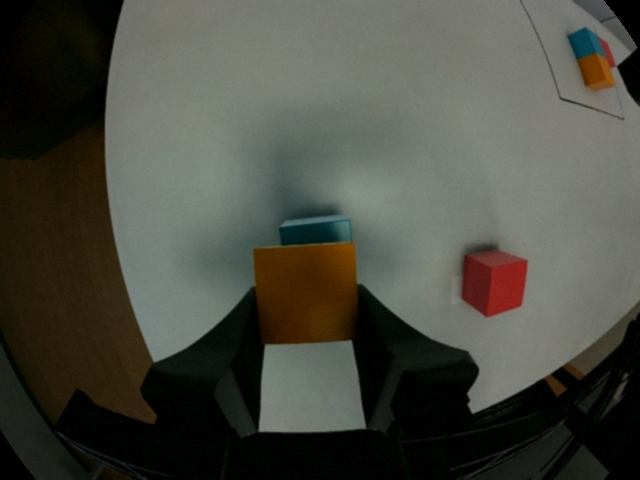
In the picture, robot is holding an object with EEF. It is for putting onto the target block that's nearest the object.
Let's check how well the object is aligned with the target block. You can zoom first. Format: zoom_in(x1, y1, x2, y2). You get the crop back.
zoom_in(200, 190, 380, 370)
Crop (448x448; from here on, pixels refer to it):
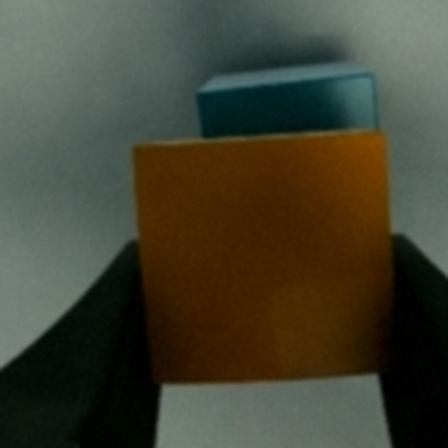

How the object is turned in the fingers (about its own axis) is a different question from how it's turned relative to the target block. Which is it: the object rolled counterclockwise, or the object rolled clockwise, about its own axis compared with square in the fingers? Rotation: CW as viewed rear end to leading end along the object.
Counterclockwise

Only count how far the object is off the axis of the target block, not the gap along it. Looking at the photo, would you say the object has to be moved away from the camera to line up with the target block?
No

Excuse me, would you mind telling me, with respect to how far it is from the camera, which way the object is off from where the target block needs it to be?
Too far from the camera

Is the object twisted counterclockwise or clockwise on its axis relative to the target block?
Clockwise

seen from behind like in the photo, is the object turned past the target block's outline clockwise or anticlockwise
clockwise

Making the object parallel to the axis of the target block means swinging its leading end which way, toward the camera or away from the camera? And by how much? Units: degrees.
Toward, 10.1 degrees

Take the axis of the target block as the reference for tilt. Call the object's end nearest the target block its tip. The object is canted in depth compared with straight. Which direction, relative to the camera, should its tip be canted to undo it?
Toward the camera
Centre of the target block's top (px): (294, 169)
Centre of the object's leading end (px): (269, 226)
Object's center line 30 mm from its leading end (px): (266, 253)
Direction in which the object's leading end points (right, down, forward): [-0.03, 0.01, 1.00]
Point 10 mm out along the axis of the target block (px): (296, 180)

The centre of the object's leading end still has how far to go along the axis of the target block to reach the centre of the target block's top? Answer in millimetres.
Hard to tell from nearly end-on: roughly 2 to 18 mm. A side view would settle it.
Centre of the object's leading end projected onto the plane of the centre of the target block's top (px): (269, 214)
